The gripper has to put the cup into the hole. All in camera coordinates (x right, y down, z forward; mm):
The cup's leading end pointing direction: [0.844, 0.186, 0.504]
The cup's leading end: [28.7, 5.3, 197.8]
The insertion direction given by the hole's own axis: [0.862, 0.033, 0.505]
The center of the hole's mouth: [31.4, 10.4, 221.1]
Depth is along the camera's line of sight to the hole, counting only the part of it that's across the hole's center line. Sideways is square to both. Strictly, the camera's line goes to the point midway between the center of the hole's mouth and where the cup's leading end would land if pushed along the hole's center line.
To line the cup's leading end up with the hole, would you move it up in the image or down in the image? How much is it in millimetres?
down, 4.2 mm

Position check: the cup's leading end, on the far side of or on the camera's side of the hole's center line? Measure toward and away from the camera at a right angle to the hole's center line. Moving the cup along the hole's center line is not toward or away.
camera's side

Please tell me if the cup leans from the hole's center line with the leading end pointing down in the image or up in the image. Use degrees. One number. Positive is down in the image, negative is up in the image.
+8.8

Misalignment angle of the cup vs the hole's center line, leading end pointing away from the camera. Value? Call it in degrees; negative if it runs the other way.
+0.7
